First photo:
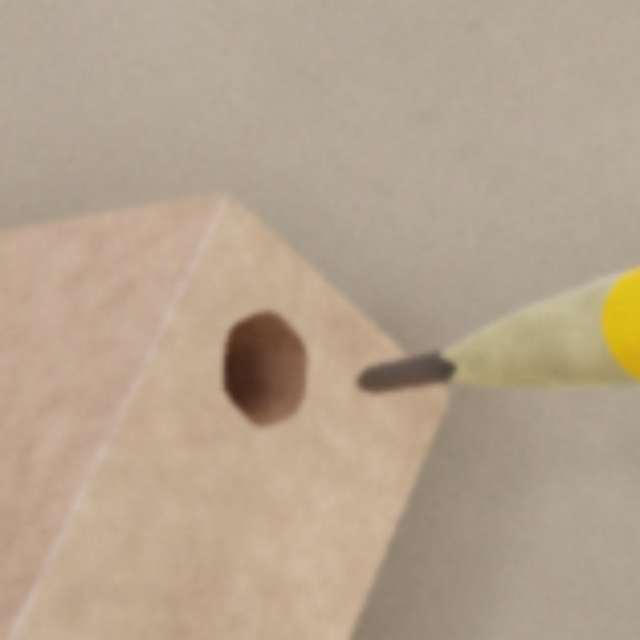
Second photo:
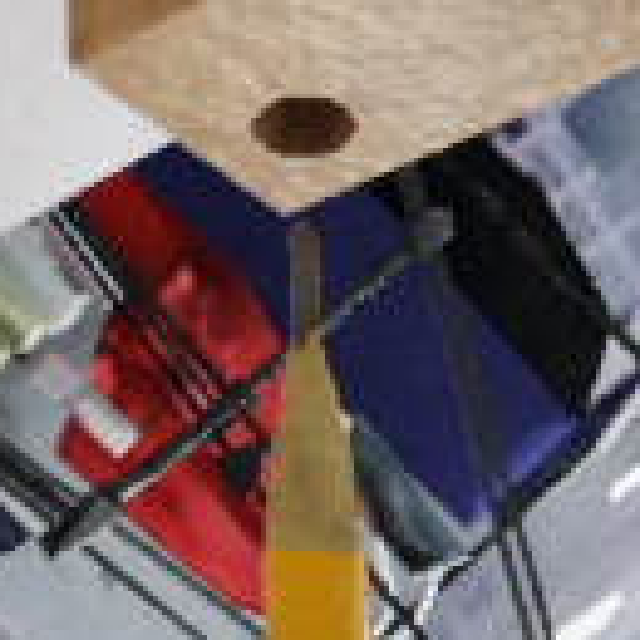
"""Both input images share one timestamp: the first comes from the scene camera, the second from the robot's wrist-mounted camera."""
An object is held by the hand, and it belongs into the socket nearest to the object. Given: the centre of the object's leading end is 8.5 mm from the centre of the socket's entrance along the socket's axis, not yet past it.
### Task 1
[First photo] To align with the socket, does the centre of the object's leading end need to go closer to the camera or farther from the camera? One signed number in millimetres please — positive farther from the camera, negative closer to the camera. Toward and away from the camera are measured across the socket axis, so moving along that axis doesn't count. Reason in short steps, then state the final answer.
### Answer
The first photo: leading end at [360, 382], socket at [265, 368]
The second photo: leading end at [302, 219], socket at [304, 127]
Let g be the gap along the axis, d the offset away from the first photo's camera, and s the offset downward in the first photo
s ≈ 1.5 mm
In the first photo it looks 6.3 mm out along the axis: 0.66 g + 0.75 d = 6.3
In the second photo it looks 6.3 mm out along the axis: 0.85 g - 0.16 d - 0.51 s = 6.3
Solving: g = 8.5 mm, d = 0.9 mm
Final answer: -0.9

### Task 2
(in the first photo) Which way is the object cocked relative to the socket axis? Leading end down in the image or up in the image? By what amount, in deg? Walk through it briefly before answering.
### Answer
Leading end at [360, 382]
20 mm back along its center line: [576, 340]
If it were straight, that would be at [584, 365]
The difference has a component of 26.0 px up in the image
At about 16.28 px/mm, that's 26.0 / 16.28 = 1.6 mm
Its rear end leans asin(1.6 / 20) = 5° that way, so its leading end points down in the image
Final answer: 5 degrees down

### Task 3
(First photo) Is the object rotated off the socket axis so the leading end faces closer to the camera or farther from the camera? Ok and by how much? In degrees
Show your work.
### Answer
Leading end at [360, 382]
20 mm back along its center line: [576, 340]
If it were straight, that would be at [584, 365]
The difference has a component of 5.0 px closer to the camera
At about 10.78 px/mm, that's 5.0 / 10.78 = 0.5 mm
Its rear end leans asin(0.5 / 20) = 1° that way, so its leading end points farther from the camera
Final answer: 1 degree farther
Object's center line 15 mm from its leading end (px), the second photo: [308, 416]
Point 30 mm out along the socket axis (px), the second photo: [317, 501]
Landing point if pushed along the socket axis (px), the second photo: [298, 114]
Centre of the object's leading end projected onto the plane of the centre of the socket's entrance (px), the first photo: [276, 389]
